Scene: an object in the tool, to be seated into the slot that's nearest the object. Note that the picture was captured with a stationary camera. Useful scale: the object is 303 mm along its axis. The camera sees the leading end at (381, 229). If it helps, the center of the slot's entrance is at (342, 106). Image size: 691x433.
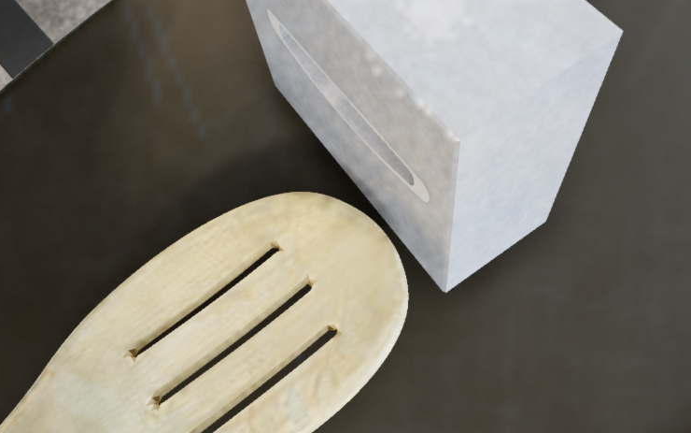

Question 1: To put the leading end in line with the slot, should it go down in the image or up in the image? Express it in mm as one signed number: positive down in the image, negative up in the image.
-31.2
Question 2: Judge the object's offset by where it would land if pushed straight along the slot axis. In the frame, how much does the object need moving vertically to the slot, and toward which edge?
31.2 mm, toward the top edge
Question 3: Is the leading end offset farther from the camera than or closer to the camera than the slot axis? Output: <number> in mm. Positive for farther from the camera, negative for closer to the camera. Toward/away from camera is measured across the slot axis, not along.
4.9
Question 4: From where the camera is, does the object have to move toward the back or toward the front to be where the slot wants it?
front
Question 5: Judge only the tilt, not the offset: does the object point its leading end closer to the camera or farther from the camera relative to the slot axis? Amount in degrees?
8 degrees farther
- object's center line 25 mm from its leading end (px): (303, 285)
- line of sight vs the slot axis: 76 degrees
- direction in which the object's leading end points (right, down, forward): [0.79, -0.55, 0.27]
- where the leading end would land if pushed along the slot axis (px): (406, 211)
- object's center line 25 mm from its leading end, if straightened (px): (300, 284)
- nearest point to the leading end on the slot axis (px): (316, 123)
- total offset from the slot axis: 31.6 mm
